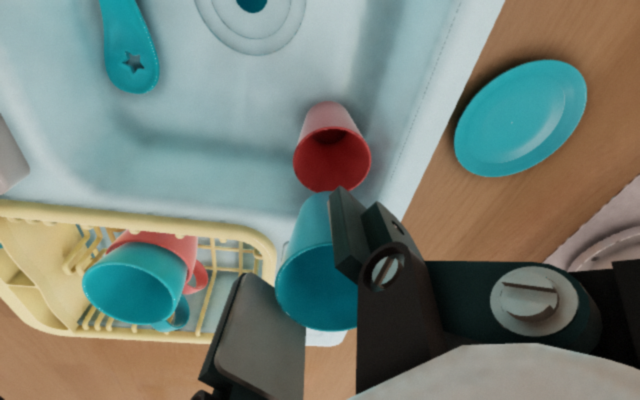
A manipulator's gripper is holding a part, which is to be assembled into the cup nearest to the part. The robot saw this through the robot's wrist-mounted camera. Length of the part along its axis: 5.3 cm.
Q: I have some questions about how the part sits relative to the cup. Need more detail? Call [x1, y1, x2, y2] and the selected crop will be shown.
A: [170, 70, 440, 340]
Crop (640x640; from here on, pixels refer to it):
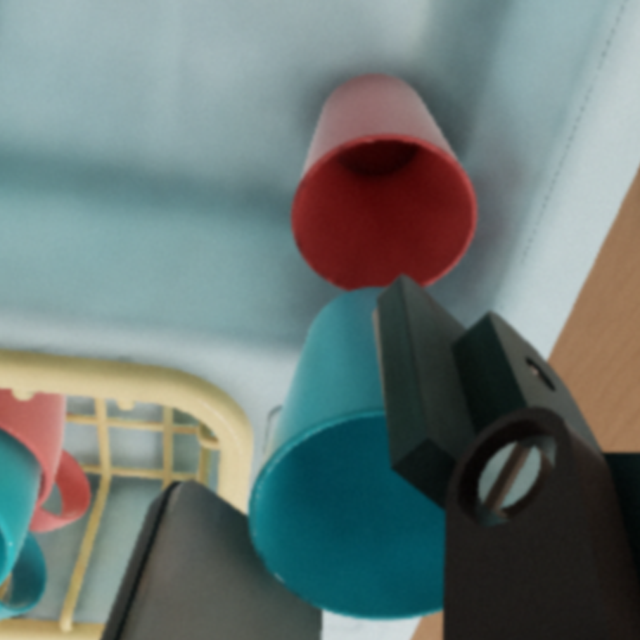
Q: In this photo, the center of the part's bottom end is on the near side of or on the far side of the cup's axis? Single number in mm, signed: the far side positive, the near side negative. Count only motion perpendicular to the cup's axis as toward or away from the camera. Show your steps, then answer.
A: Leading end at (375, 349), cup at (384, 222)
Gap along the axis ≈ 18.2 mm
Pushed straight in, it lands at (372, 300)
Its miss has a component of 75.6 px to the far side
Scale that way ≈ 3.53 px/mm
Offset = 75.6 / 3.53 = 21.4 mm
=> +21.4
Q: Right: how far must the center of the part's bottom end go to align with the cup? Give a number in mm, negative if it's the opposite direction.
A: +4.4
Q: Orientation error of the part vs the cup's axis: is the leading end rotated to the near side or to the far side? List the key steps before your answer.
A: If it were straight, the part would be seen about 42° from end-on
It's seen about 29° from end-on
Its rear end leans 42 - 29 = 13° to the near side, so its leading end points to the far side
=> Far side
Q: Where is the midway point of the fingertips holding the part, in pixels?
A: (344, 444)
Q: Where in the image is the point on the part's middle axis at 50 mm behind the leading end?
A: (386, 509)
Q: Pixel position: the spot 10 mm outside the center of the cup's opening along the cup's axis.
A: (386, 247)
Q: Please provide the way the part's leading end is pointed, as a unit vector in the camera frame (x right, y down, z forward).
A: [0.00, -0.43, 0.90]
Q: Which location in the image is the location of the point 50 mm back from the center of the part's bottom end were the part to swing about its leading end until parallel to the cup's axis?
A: (390, 554)
